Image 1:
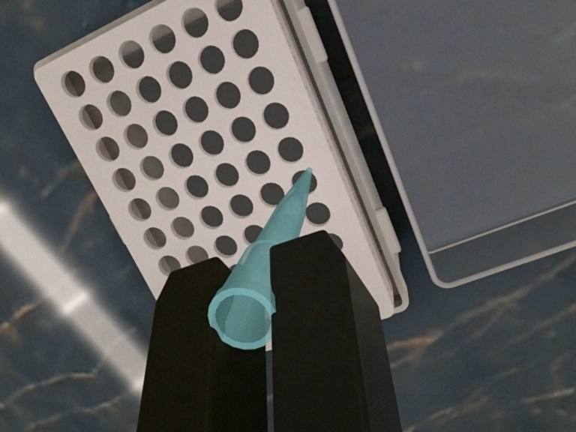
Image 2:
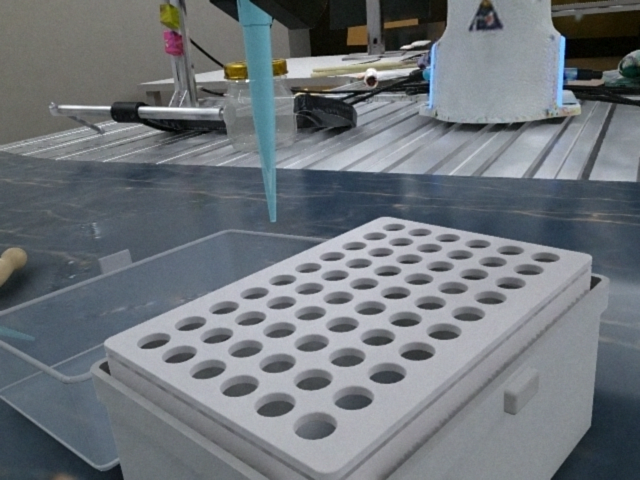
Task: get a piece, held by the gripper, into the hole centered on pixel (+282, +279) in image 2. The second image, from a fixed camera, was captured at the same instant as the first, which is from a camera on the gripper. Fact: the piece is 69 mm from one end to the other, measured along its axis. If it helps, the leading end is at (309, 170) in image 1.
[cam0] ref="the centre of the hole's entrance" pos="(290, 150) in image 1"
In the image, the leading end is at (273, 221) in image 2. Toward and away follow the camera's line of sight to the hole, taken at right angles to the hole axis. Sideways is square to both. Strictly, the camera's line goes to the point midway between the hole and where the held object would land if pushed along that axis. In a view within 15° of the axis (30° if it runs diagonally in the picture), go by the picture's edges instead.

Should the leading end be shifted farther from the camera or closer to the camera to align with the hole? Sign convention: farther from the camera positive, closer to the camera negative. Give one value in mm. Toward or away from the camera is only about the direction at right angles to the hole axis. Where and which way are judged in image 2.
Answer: -7.6
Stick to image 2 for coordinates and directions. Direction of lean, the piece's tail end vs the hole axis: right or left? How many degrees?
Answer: 1.2° right
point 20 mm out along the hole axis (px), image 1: (277, 167)
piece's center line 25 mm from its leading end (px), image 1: (294, 202)
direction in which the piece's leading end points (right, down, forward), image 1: [0.17, -0.36, 0.92]
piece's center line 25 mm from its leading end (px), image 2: (265, 133)
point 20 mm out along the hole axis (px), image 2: (275, 212)
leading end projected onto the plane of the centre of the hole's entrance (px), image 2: (278, 270)
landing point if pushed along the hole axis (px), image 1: (315, 156)
